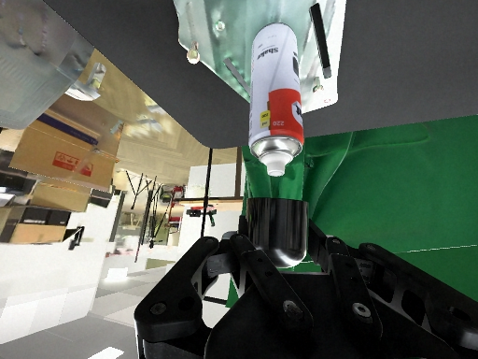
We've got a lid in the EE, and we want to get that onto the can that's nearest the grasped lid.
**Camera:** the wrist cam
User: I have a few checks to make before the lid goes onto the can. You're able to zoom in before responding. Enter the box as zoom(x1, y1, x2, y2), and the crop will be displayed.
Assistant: zoom(210, 140, 340, 270)
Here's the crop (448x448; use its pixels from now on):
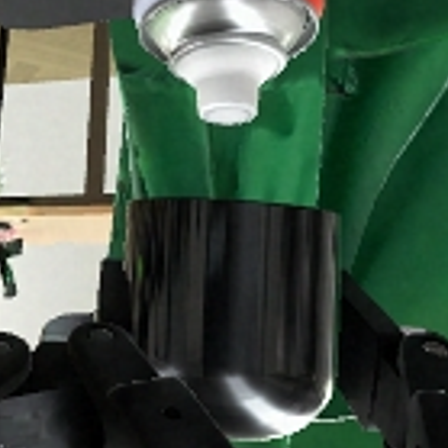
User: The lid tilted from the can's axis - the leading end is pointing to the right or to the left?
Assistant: right
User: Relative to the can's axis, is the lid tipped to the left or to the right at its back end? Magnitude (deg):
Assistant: 3° left
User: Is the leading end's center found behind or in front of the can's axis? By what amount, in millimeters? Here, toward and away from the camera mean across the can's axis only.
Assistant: Hard to tell from this view: somewhere between 8.0 mm in front and 3.0 mm behind. A closer look or another angle would help.
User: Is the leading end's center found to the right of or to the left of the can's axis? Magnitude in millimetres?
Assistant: 0.3 mm right
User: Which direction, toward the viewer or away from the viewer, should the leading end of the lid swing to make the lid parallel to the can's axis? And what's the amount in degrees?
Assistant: 6° away
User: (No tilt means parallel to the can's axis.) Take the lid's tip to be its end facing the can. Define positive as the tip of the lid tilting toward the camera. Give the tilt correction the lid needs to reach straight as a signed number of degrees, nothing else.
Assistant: -6
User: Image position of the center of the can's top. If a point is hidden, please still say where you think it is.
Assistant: (227, 116)
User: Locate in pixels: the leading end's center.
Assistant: (230, 209)
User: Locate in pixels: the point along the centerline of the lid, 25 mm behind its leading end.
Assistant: (226, 309)
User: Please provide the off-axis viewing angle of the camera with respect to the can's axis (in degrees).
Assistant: 70
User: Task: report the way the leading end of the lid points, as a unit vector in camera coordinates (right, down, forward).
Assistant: [0.08, -0.98, 0.19]
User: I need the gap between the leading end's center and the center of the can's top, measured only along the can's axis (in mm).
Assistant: 25.7
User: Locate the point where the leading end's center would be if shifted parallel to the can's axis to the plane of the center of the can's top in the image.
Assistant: (228, 116)
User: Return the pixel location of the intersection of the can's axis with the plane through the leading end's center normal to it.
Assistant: (229, 209)
